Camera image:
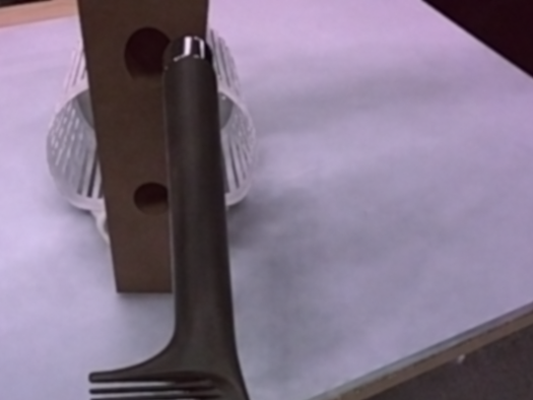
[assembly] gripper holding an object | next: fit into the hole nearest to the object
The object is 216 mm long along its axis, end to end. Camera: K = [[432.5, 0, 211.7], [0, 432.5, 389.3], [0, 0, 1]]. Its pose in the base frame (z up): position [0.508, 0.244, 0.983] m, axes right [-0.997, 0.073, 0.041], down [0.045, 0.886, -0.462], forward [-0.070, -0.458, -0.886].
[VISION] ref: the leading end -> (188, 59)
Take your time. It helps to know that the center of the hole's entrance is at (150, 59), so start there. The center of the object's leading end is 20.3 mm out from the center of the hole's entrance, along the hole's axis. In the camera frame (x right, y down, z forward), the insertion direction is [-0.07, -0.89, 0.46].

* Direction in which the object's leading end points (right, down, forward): [-0.06, -0.98, 0.19]
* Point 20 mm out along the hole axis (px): (151, 88)
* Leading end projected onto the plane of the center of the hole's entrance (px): (186, 30)
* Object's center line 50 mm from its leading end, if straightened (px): (196, 150)
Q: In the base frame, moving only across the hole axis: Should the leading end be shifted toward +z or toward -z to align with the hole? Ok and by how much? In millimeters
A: -z, 9 mm
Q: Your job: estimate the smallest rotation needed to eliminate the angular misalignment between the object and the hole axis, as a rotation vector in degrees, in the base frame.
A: [16, 0, 0]
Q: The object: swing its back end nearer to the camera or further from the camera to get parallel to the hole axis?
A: Nearer
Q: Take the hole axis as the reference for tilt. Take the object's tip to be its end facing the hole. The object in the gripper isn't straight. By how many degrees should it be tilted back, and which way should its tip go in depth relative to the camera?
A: 16°, tip away from the camera
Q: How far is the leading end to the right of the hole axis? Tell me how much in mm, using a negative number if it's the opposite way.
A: 14
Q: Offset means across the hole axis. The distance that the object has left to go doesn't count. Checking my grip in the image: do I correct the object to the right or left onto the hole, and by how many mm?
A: Left, 14 mm
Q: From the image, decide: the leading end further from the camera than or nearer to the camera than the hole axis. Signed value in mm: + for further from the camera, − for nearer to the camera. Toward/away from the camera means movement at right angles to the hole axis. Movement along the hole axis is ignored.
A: -9
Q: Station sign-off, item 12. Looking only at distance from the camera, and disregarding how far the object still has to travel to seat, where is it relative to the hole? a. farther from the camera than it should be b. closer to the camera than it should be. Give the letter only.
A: b
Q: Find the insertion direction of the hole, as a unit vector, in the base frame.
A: [0.00, -1.00, 0.00]
